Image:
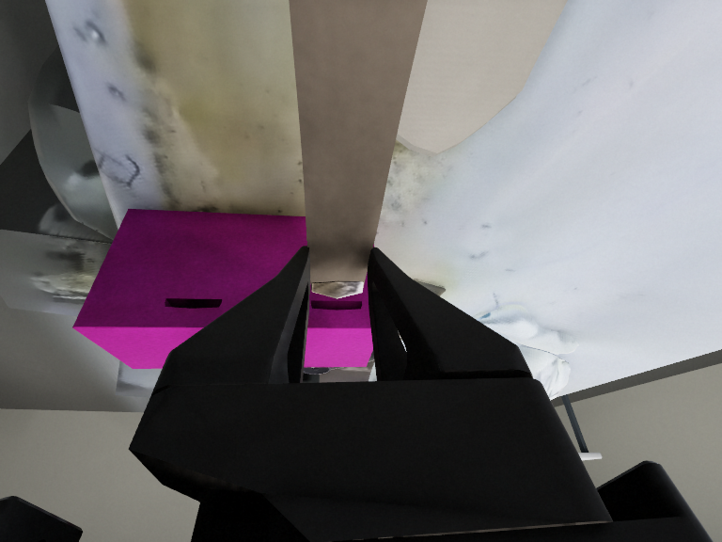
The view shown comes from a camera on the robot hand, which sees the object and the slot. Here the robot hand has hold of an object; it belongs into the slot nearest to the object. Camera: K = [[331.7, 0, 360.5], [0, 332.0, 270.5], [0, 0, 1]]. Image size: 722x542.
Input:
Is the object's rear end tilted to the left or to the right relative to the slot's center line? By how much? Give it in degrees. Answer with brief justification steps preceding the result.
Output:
Leading end at (336, 296)
50 mm back along its center line: (341, 236)
If it were straight, that would be at (344, 231)
The difference has a component of 2.2 px to the left
At about 2.72 px/mm, that's 2.2 / 2.72 = 0.8 mm
Its rear end leans asin(0.8 / 50) = 1° that way, so its leading end points to the right
Answer: left, 1 degree

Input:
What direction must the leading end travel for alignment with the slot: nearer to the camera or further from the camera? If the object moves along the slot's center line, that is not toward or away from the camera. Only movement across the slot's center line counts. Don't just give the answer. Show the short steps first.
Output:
Leading end at (336, 296), slot at (336, 305)
Gap along the axis ≈ 14.0 mm
Pushed straight in, it lands at (335, 309)
Its miss has a component of 4.5 px nearer to the camera
Scale that way ≈ 1.68 px/mm
Offset = 4.5 / 1.68 = 2.7 mm
Answer: further

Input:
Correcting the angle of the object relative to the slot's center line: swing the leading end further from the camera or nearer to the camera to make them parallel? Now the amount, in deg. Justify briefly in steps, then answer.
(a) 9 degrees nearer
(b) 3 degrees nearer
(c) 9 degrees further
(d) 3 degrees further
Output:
If it were straight, the object would be seen about 29° from end-on
It's seen about 26° from end-on
Its rear end leans 29 - 26 = 3° nearer to the camera, so its leading end points further from the camera
Answer: b
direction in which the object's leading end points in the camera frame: [-0.09, 0.51, 0.86]
